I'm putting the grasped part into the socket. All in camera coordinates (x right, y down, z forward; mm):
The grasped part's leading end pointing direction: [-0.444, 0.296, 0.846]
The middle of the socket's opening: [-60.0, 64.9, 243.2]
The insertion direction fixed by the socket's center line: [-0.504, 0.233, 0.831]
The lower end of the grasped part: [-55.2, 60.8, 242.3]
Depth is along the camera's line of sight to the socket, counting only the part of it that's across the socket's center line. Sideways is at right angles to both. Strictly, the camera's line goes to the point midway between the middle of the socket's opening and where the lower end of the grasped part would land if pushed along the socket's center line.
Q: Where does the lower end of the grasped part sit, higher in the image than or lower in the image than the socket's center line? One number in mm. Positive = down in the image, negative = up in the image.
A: -4
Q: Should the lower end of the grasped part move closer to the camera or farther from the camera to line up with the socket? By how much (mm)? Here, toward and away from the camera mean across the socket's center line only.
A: 3 mm closer
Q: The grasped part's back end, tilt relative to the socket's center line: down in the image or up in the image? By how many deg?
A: 3° up
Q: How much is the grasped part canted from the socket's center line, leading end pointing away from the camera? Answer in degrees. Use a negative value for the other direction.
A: +4
